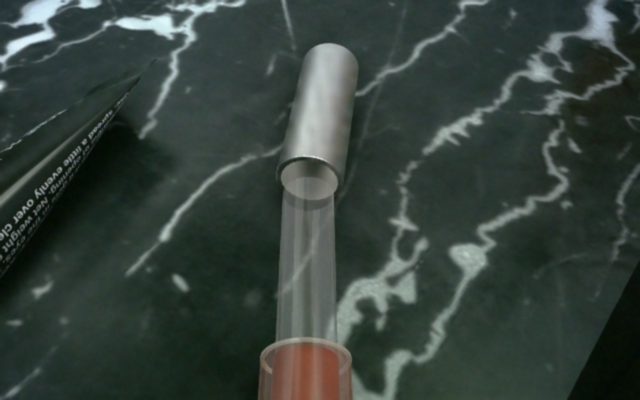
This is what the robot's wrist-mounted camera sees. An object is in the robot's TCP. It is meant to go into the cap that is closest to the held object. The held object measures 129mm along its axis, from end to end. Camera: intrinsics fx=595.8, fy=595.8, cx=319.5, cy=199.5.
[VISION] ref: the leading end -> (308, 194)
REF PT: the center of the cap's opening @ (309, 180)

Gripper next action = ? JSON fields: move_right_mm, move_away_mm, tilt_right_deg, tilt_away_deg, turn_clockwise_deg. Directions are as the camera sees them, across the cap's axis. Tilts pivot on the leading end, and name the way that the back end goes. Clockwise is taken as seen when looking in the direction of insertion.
{"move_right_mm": -0.3, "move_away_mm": -2.1, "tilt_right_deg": -7, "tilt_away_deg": 1, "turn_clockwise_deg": 0}
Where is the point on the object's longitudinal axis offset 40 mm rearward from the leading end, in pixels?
(305, 377)
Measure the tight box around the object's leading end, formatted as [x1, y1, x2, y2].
[283, 176, 333, 210]
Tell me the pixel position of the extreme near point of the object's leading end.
(311, 176)
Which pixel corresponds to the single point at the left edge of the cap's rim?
(280, 175)
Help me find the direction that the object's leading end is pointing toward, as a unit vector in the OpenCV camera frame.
[0.00, -0.75, 0.66]
